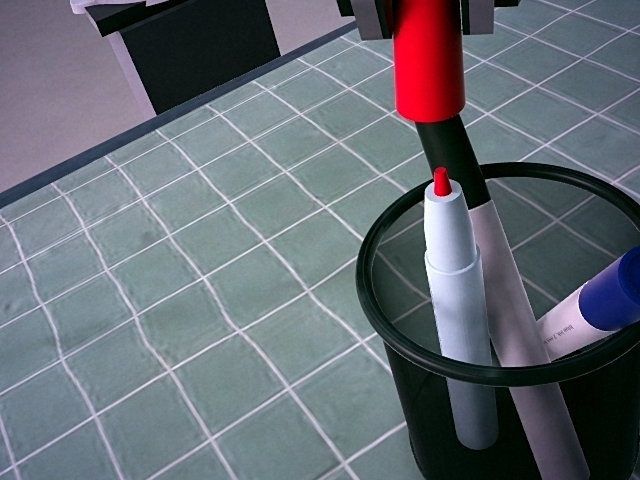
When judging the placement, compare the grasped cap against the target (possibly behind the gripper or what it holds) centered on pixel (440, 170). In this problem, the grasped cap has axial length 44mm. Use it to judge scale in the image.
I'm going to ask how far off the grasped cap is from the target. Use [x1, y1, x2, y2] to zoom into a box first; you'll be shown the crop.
[280, 0, 550, 270]
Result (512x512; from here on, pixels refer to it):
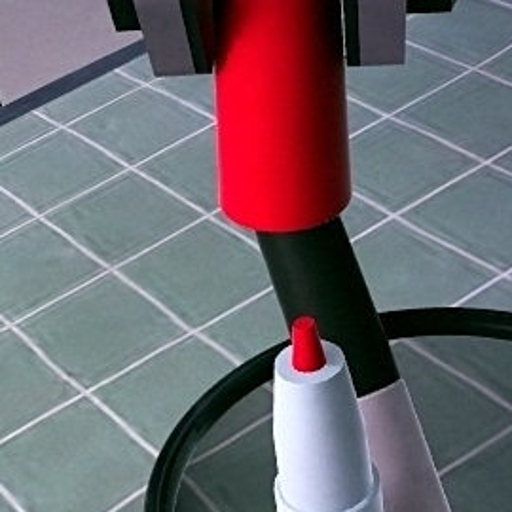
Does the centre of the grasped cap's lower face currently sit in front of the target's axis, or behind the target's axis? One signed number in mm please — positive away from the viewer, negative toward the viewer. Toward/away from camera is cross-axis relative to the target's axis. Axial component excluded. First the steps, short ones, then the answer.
Lower end at [285, 196], target at [303, 323]
Gap along the axis ≈ 21.1 mm
Pushed straight on, it lands at [303, 323]
Its miss has a component of 0.1 px toward the viewer
Scale that way ≈ 4.38 px/mm
Offset = 0.1 / 4.38 = 0.0 mm
So: 0.0
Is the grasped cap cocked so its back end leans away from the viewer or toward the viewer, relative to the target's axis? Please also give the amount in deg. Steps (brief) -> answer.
If it were straight, the grasped cap would be seen about 57° from end-on
It's seen about 59° from end-on
Its back end leans 59 - 57 = 2° away from the viewer, so its lower end points toward the viewer
So: 2° away
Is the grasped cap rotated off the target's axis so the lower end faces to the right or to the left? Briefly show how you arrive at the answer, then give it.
Lower end at [285, 196]
20 mm back along its center line: [278, 53]
If it were straight, that would be at [265, 57]
The difference has a component of 14.1 px to the right
At about 8.43 px/mm, that's 14.1 / 8.43 = 1.7 mm
Its back end leans asin(1.7 / 20) = 5° that way, so its lower end points to the left
So: left
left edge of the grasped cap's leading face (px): [219, 203]
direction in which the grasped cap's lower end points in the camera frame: [0.14, 0.75, 0.65]
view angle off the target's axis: 52°
